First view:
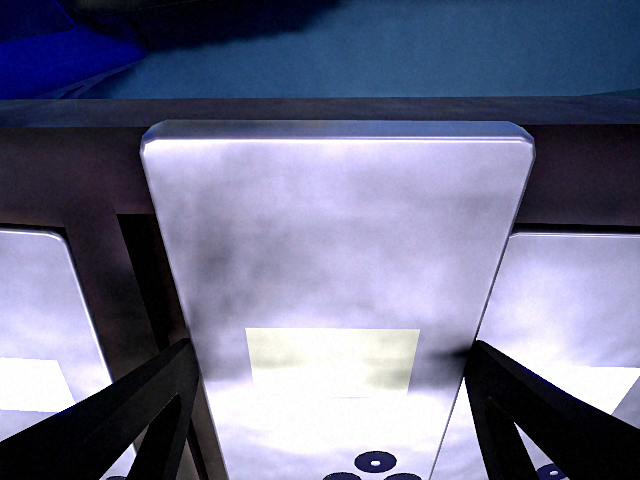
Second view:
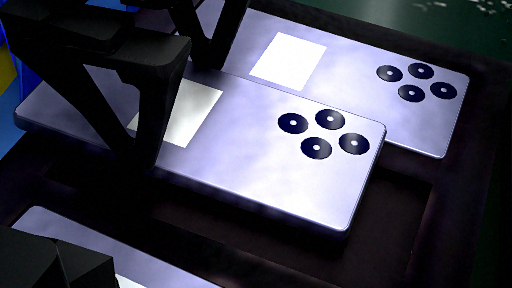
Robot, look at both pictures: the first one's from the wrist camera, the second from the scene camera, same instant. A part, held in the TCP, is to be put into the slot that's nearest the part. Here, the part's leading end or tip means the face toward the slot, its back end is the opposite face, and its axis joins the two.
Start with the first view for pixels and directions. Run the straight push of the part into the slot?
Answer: Not yet. Move the part 15.3 mm to the left and 27.7 mm away from the viewer. Then guide it straight in.
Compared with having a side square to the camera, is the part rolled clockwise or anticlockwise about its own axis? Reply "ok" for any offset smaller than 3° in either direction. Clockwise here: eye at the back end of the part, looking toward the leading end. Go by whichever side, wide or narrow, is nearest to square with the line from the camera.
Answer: ok
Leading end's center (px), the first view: (330, 371)
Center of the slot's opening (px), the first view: (282, 407)
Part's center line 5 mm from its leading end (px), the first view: (330, 385)
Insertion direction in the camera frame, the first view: [0.01, -0.58, 0.82]
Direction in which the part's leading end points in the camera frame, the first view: [0.01, -0.59, 0.81]
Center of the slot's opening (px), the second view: (243, 180)
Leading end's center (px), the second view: (203, 132)
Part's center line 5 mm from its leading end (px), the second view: (204, 124)
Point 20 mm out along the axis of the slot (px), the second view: (247, 148)
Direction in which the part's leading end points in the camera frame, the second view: [-0.11, 0.72, 0.68]
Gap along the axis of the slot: 5.2 mm
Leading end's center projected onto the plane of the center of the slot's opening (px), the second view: (203, 140)
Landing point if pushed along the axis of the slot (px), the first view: (330, 358)
